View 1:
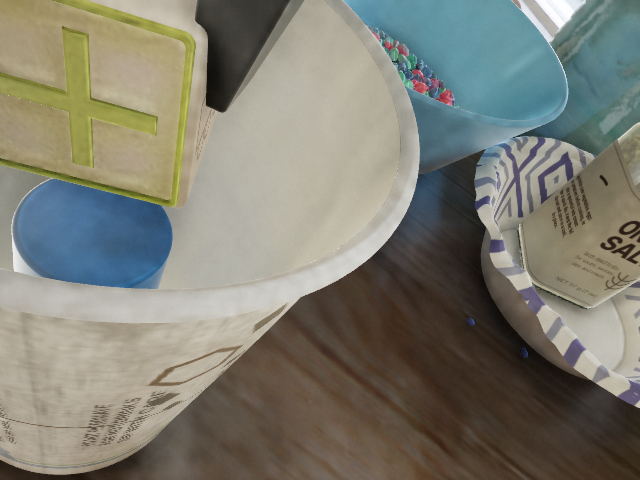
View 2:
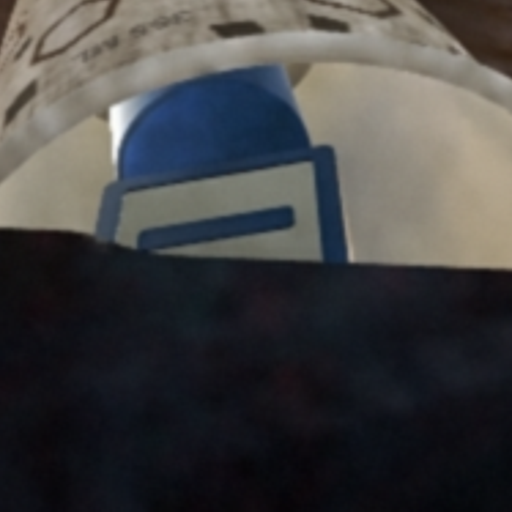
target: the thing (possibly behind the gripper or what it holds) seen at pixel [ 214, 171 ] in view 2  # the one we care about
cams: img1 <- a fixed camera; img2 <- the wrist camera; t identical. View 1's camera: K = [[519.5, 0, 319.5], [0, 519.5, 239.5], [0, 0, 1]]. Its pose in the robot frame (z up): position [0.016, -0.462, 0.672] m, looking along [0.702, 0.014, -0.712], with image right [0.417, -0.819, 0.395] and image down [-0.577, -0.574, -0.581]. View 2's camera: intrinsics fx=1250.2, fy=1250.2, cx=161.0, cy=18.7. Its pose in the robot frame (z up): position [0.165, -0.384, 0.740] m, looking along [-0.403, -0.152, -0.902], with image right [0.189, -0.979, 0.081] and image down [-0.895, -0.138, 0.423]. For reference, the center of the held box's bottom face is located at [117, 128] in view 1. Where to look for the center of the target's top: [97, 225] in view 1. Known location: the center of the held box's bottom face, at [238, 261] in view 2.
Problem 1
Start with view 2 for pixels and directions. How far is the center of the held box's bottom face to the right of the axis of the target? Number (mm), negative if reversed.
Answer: +0.5
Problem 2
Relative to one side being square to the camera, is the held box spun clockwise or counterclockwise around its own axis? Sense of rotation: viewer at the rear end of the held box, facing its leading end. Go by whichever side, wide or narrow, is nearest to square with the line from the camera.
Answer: counterclockwise
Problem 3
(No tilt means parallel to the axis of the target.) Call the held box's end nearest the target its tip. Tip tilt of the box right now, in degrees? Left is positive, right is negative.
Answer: -6°
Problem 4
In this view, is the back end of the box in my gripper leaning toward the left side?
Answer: Yes
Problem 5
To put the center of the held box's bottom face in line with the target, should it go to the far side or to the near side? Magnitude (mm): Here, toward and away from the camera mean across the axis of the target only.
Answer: 1.8 mm to the far side
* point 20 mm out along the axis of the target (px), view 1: [107, 154]
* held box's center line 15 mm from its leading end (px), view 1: [119, 48]
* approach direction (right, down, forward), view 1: [-0.39, 0.58, 0.71]
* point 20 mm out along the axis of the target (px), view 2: [232, 251]
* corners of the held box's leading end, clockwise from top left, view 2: [103, 178], [334, 142], [366, 337], [152, 368]
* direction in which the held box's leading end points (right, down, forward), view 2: [0.02, -0.44, 0.90]
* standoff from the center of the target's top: 24.9 mm
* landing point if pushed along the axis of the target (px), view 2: [215, 160]
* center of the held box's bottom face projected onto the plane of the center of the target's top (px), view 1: [103, 219]
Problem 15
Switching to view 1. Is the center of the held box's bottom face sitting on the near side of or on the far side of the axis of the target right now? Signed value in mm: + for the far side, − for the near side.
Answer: +1.7
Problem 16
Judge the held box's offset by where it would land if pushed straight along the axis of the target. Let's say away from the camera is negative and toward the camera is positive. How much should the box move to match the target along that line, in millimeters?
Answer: +1.7 mm
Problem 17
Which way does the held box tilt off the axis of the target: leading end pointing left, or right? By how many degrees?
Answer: 6° right
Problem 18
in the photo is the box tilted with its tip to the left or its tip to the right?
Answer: right
